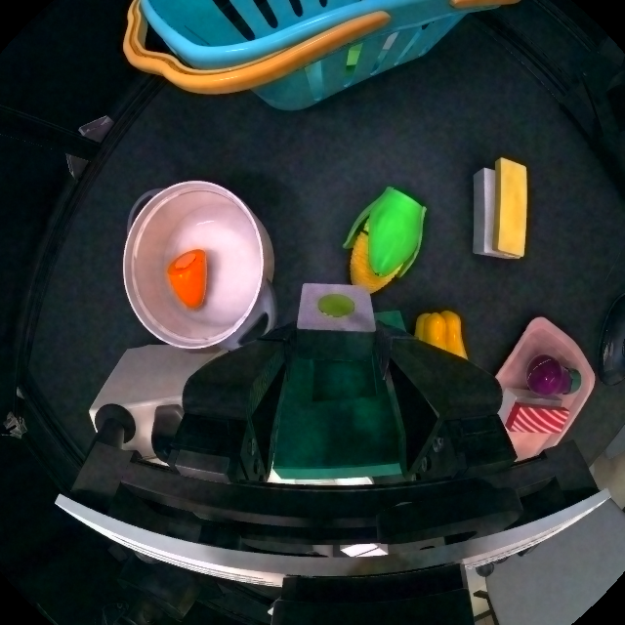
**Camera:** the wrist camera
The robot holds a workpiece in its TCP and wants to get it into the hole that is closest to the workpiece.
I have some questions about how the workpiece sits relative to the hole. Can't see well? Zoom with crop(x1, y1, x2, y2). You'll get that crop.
crop(260, 300, 410, 450)
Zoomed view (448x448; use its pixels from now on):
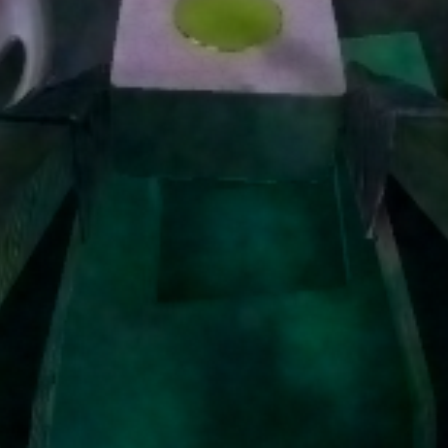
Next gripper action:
Tilt the workpiece's tail end 11° to the left and 4° away from the viewer, pivoting on its leading end. Shift the workpiece 1 mm to the right and 11 mm toward the viewer. Then guide it straight in.
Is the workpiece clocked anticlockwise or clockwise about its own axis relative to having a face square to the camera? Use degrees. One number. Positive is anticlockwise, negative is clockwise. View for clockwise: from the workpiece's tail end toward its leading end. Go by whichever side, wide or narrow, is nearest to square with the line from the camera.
3
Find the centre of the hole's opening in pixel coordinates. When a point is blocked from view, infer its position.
(243, 215)
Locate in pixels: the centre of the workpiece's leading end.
(220, 105)
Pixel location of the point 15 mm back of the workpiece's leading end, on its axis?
(225, 43)
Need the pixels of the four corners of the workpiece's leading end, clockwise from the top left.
(129, 36), (310, 44), (328, 185), (112, 177)
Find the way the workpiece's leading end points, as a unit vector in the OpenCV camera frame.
[-0.01, 0.77, 0.64]
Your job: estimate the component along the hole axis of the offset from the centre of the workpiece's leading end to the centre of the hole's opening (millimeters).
19
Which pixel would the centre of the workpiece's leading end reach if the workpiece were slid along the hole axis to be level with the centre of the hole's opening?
(232, 173)
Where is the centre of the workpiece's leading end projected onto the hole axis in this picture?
(231, 146)
